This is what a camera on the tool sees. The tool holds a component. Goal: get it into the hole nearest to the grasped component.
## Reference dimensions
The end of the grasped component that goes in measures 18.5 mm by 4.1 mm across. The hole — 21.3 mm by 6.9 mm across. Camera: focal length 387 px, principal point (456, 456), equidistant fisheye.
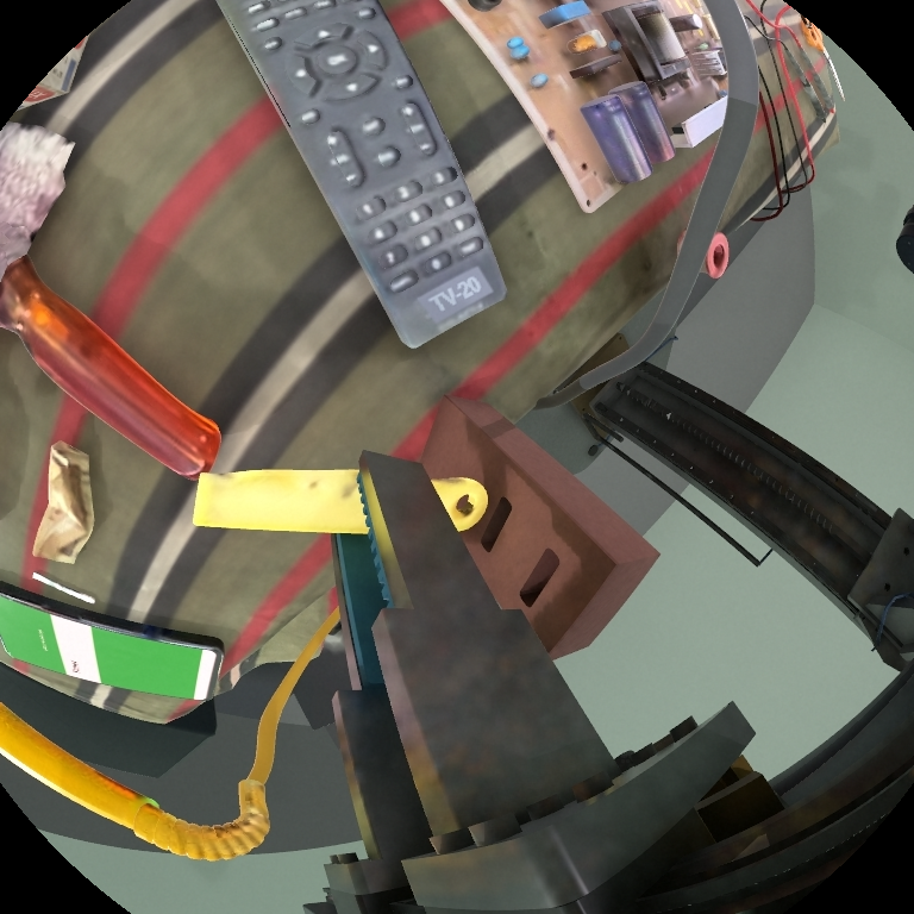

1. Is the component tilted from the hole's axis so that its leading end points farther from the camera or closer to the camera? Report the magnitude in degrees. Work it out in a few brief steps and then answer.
If it were straight, the component would be seen about 53° from end-on
It's seen about 47° from end-on
Its rear end leans 53 - 47 = 6° closer to the camera, so its leading end points farther from the camera
Answer: Farther, 6°
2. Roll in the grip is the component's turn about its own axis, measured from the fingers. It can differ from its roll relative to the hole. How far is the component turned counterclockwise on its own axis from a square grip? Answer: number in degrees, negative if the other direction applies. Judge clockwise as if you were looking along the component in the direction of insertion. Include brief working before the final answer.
Across its leading end, its midline runs from (479, 518) to (488, 493)
Square in the fingers, that would run from (478, 516) to (490, 495)
So it's rolled about 13° counterclockwise
Answer: +13
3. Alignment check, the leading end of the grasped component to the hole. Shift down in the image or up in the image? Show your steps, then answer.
Leading end at (484, 505), hole at (495, 525)
Gap along the axis ≈ 4.9 mm
Pushed straight in, it lands at (495, 506)
Its miss has a component of 19.2 px up in the image
Scale that way ≈ 2.89 px/mm
Offset = 19.2 / 2.89 = 6.6 mm
Answer: Down
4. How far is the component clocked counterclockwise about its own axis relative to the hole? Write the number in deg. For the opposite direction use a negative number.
+9
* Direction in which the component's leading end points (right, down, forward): [0.78, 0.08, 0.62]
